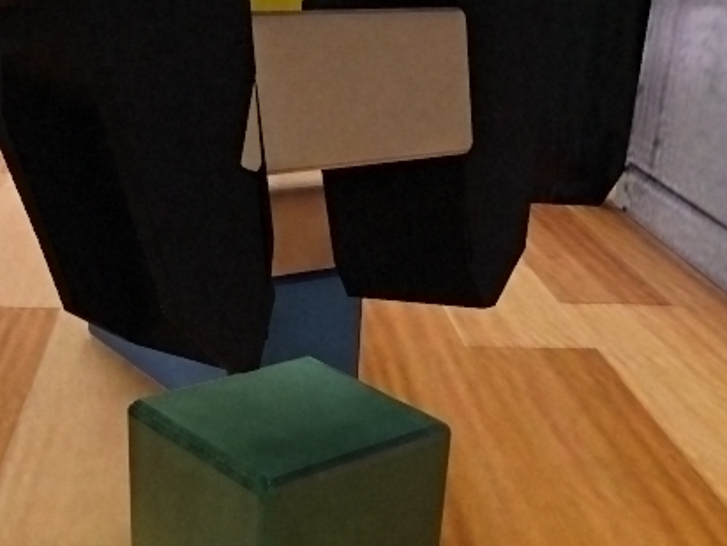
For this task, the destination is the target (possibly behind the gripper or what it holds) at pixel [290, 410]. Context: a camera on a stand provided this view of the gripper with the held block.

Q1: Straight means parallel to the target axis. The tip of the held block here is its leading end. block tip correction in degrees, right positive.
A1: -7
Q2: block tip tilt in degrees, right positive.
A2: 7
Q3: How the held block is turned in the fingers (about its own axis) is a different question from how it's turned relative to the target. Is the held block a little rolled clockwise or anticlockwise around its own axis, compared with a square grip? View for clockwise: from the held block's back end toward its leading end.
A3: clockwise
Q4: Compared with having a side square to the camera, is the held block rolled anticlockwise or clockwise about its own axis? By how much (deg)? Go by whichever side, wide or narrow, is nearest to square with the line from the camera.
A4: 32° anticlockwise
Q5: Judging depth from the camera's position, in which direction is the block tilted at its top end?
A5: Away from the camera's position
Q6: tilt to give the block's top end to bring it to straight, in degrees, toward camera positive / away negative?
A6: +9°
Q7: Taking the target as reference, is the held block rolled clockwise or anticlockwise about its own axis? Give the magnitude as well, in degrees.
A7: 6° clockwise
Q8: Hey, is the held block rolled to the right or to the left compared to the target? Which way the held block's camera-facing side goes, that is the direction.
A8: left
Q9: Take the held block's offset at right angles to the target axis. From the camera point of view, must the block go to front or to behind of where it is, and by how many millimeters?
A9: To behind, 2.7 mm
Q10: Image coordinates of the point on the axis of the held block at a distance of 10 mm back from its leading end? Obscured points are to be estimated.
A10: (276, 70)
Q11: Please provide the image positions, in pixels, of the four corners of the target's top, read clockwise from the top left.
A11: (122, 398), (309, 351), (458, 423), (264, 488)
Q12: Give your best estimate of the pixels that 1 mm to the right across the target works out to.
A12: 8.0
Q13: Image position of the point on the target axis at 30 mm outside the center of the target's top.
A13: (298, 166)
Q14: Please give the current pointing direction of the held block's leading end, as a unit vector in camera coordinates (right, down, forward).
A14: [0.07, 0.95, 0.31]
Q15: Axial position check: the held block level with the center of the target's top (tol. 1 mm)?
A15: no
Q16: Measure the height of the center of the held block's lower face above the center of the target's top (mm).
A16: 30.5
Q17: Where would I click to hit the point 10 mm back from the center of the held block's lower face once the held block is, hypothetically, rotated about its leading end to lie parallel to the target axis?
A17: (288, 71)
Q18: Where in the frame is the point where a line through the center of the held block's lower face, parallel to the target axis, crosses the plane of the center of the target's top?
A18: (278, 419)
